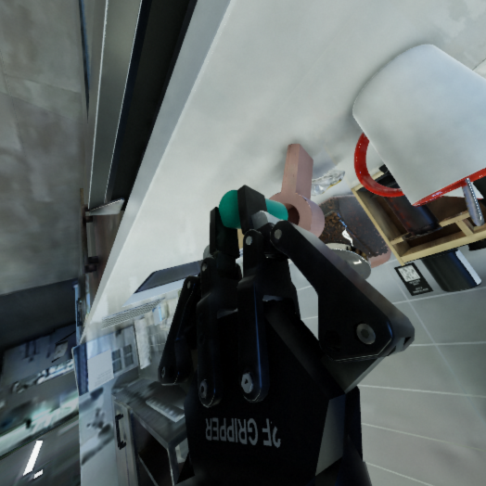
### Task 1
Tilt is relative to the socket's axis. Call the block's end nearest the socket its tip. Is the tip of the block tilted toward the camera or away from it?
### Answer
toward
